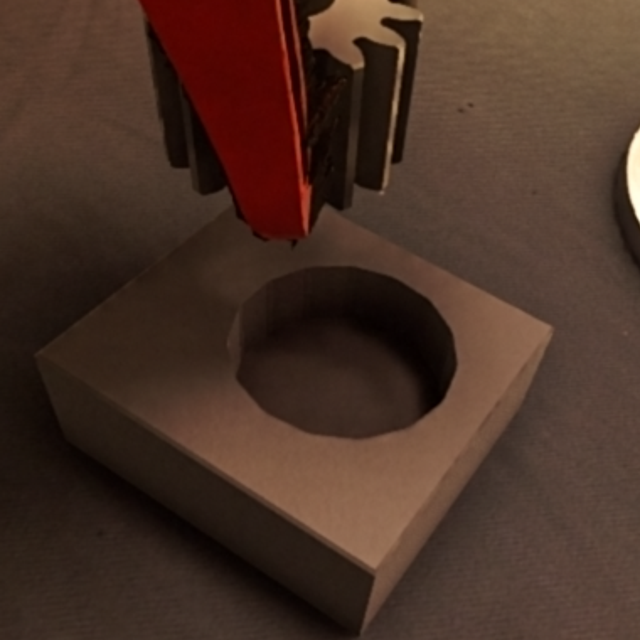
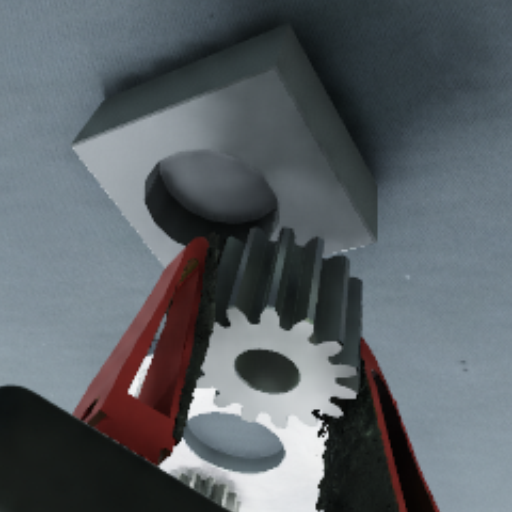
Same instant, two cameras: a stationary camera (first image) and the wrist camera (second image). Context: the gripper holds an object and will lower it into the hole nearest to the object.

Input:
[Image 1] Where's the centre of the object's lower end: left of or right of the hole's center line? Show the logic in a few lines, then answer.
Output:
Leading end at [284, 138], hole at [344, 345]
Gap along the axis ≈ 27.1 mm
Pushed straight in, it lands at [282, 255]
Its miss has a component of 67.2 px left
Scale that way ≈ 5.06 px/mm
Offset = 67.2 / 5.06 = 13.3 mm
Final answer: left
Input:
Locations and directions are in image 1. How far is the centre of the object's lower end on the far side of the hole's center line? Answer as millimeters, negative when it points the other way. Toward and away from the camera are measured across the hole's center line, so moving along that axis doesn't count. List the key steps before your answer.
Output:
Image 1: leading end at [284, 138], hole at [344, 345]
Image 2: leading end at [283, 286], hole at [210, 205]
Let g be the gap along the axis, d the offset away from image 1's camera, and s the offset to the right in image 1
s ≈ -13.3 mm
In image 1 it looks 34.8 mm out along the axis: 0.67 g + 0.74 d + 0.05 s = 34.8
In image 2 it looks 25.5 mm across the axis (right is positive): 0.98 d - 0.2 s = 25.5
Solving: g = 27.2 mm, d = 23.3 mm
Final answer: 23.3
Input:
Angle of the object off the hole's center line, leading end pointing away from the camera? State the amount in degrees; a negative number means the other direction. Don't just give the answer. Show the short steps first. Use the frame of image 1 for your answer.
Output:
If it were straight, the object would be seen about 56° from end-on
It's seen about 55° from end-on
Its back end leans 56 - 55 = 1° closer to the camera, so its leading end points farther from the camera
Final answer: 1
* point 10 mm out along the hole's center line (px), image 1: [348, 307]
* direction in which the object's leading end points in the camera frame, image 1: [-0.10, 0.54, 0.83]
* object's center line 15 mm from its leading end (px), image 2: [274, 333]
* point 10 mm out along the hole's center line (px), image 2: [202, 228]
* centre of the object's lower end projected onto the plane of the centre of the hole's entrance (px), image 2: [295, 215]
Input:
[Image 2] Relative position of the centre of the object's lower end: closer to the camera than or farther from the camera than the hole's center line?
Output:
closer
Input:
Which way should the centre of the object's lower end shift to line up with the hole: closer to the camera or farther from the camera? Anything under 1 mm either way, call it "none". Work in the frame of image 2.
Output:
farther
